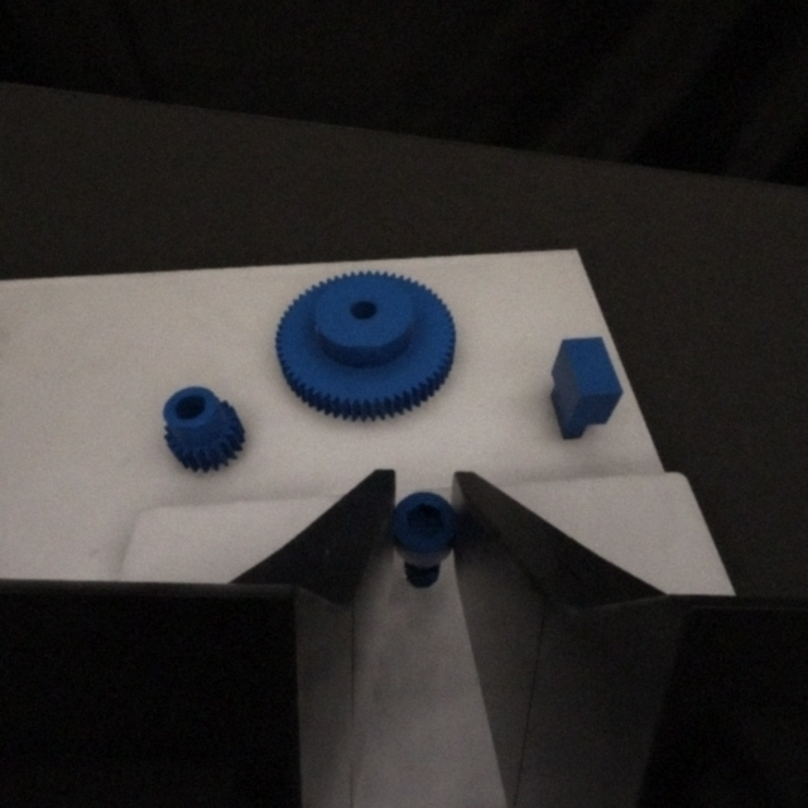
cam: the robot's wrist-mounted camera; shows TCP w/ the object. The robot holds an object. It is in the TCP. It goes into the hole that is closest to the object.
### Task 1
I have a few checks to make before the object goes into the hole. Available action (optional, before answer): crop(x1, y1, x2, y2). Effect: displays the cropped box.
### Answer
crop(370, 500, 500, 630)
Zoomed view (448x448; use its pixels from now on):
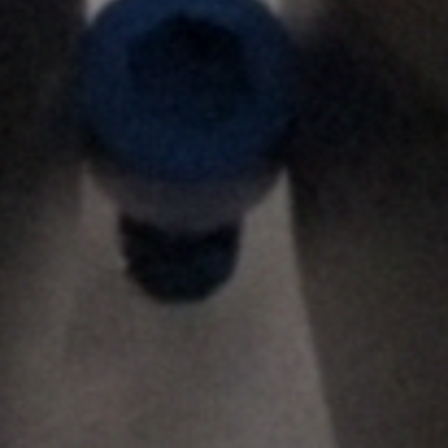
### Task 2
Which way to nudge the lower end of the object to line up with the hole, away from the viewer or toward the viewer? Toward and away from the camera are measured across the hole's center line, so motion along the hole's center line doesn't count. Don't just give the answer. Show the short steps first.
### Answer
Leading end at (179, 242), hole at (175, 240)
Gap along the axis ≈ 8.2 mm
Pushed straight in, it lands at (177, 279)
Its miss has a component of 38.3 px toward the viewer
Scale that way ≈ 13.94 px/mm
Offset = 38.3 / 13.94 = 2.7 mm
Final answer: Away
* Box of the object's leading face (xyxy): [119, 184, 240, 303]
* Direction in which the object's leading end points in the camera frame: [0.01, 0.59, 0.81]
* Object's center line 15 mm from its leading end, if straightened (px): (184, 164)
